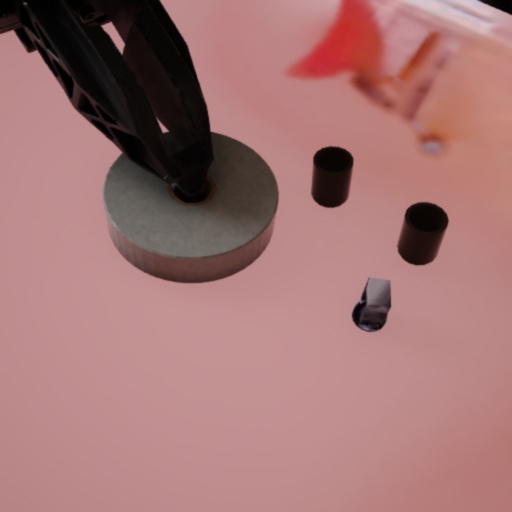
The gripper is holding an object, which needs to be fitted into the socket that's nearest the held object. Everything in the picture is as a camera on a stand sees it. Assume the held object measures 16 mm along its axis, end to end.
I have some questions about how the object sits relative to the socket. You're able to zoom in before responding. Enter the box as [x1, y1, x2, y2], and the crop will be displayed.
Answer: [140, 110, 240, 210]
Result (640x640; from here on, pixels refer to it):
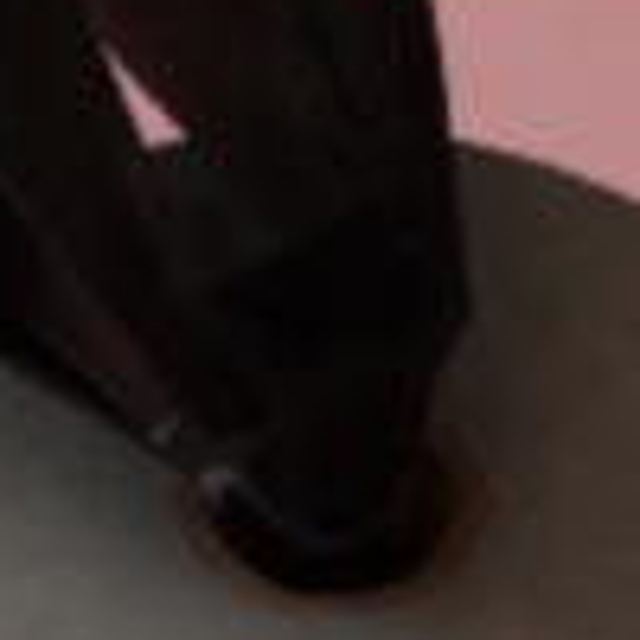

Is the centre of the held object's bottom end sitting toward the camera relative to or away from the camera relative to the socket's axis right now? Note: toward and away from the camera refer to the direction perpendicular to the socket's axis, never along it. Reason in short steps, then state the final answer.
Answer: Leading end at (304, 469), socket at (332, 500)
Gap along the axis ≈ 3.3 mm
Pushed straight in, it lands at (304, 510)
Its miss has a component of 10.6 px toward the camera
Scale that way ≈ 13.38 px/mm
Offset = 10.6 / 13.38 = 0.8 mm
So: toward

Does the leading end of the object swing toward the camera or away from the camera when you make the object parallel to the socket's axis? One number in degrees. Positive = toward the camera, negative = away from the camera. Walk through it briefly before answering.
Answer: If it were straight, the object would be seen about 43° from end-on
It's seen about 35° from end-on
Its rear end leans 43 - 35 = 8° toward the camera, so its leading end points away from the camera
So: 8

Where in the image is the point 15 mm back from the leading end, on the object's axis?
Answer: (331, 304)

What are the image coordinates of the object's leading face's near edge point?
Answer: (302, 559)

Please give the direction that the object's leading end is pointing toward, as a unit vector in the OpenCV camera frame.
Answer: [-0.19, 0.46, 0.87]

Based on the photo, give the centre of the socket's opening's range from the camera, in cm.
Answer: 22.1 cm

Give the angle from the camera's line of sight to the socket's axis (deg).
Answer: 43°

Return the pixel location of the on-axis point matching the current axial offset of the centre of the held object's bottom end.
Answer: (332, 458)
